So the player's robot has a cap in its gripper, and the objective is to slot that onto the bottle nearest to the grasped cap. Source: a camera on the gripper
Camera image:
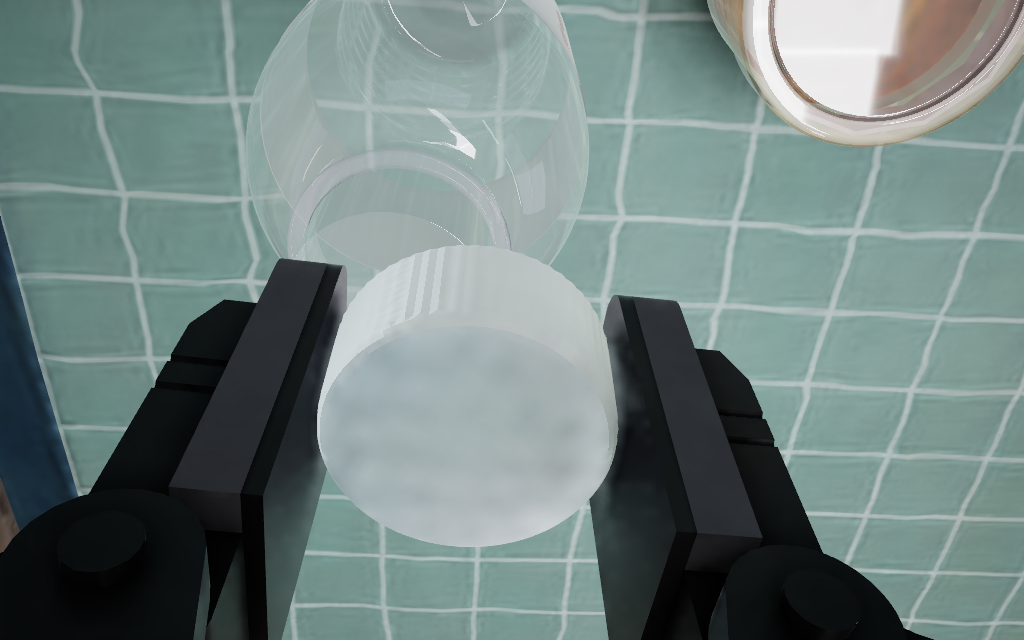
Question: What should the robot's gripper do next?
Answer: Move the cap 11 mm left and 3 mm to the far side. Then push it straight on.
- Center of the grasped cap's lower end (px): (472, 365)
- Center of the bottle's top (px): (389, 306)
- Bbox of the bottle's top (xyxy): [284, 212, 492, 389]
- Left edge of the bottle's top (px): (284, 292)
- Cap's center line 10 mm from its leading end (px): (468, 421)
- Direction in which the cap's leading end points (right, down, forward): [0.00, -0.53, 0.85]
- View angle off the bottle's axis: 32°
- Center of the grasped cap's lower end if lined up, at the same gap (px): (375, 372)
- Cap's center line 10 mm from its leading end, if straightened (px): (469, 421)
